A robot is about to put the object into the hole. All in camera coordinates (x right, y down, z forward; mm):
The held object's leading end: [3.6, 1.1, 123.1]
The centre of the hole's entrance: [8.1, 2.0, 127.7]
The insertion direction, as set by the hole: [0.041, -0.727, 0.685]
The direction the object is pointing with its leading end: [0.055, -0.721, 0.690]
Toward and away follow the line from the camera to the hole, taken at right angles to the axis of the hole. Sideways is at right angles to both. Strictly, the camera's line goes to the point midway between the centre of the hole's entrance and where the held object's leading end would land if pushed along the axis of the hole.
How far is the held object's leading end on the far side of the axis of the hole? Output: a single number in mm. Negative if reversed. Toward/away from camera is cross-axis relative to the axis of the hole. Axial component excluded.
-4

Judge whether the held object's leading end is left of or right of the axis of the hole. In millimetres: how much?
4 mm left

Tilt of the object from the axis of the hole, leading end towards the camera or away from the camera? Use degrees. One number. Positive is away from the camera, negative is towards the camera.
0.4

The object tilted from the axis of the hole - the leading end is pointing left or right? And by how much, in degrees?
0.8° right
